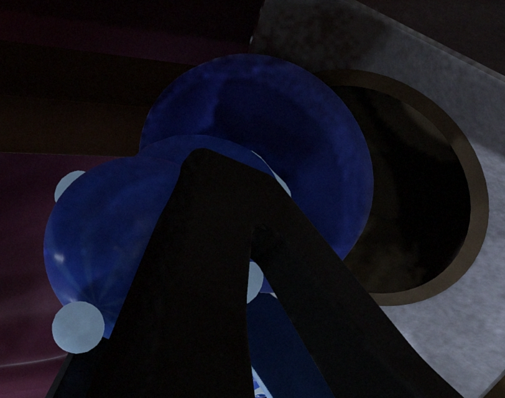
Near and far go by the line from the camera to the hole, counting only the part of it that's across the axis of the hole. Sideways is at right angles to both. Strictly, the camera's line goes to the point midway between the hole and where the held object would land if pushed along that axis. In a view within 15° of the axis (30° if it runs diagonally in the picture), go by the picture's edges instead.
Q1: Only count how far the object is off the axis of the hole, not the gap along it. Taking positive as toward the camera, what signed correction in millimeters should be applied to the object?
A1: +2.1 mm
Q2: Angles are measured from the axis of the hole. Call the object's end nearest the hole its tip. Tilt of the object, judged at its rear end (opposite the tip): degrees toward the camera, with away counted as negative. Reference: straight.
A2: 8°
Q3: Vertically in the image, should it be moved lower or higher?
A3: Lower
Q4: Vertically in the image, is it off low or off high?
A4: High
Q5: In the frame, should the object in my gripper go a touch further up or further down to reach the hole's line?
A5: down
